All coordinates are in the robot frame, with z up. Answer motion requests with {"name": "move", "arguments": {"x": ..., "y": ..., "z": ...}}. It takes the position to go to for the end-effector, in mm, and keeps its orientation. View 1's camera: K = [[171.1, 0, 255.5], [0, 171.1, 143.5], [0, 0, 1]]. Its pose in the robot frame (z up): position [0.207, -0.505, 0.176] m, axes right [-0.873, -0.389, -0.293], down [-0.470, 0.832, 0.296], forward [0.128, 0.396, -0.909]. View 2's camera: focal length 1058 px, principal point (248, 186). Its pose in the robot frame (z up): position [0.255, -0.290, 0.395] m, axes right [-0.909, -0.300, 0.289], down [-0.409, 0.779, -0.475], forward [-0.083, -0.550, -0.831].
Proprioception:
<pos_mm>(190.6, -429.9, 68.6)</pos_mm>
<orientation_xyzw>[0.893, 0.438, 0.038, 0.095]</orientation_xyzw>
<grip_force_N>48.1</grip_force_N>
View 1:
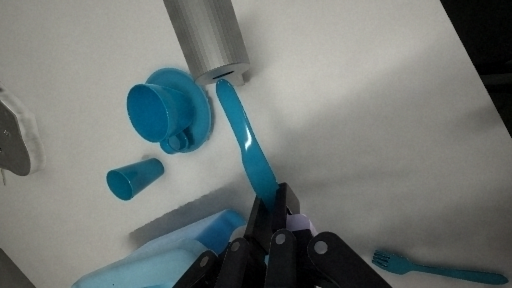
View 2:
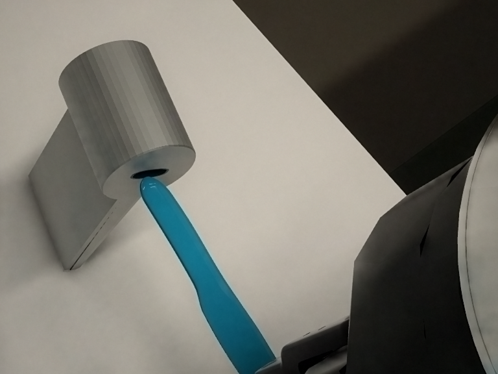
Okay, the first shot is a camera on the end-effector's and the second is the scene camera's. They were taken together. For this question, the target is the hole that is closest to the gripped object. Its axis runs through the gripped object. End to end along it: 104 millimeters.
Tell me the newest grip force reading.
48.1 N
